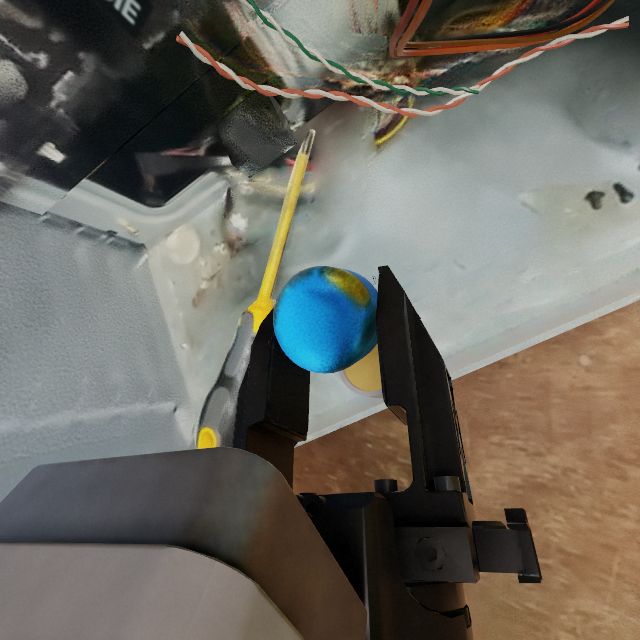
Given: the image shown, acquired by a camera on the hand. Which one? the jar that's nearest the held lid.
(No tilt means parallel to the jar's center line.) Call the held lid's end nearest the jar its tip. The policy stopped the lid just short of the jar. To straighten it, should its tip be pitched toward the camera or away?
Its tip should be pitched toward the camera.
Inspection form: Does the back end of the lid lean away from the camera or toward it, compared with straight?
The back end leans 3° toward the camera.
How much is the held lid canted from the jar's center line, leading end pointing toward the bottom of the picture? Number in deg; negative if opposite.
-9
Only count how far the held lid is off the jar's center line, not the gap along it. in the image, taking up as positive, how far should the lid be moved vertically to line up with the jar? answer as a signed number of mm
-16 mm
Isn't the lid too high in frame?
Yes
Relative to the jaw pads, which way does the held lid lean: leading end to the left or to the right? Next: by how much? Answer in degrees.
0°
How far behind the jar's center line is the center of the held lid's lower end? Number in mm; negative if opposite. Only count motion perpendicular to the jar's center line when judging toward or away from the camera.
4
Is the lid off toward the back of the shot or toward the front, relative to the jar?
Toward the back
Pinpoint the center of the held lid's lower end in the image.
(337, 316)
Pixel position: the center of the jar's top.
(367, 363)
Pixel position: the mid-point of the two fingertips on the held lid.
(337, 280)
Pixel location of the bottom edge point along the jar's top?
(363, 396)
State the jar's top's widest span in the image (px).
65 px
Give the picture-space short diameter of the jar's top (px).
61 px
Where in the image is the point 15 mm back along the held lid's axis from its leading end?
(323, 319)
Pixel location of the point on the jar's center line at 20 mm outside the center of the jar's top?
(353, 364)
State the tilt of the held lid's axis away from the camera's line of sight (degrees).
18°
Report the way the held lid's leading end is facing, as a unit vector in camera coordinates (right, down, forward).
[0.35, -0.07, 0.94]
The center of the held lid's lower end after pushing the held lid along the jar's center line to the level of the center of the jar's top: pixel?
(364, 324)
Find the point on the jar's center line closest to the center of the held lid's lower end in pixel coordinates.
(341, 364)
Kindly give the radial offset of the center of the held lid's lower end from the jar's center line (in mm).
17 mm
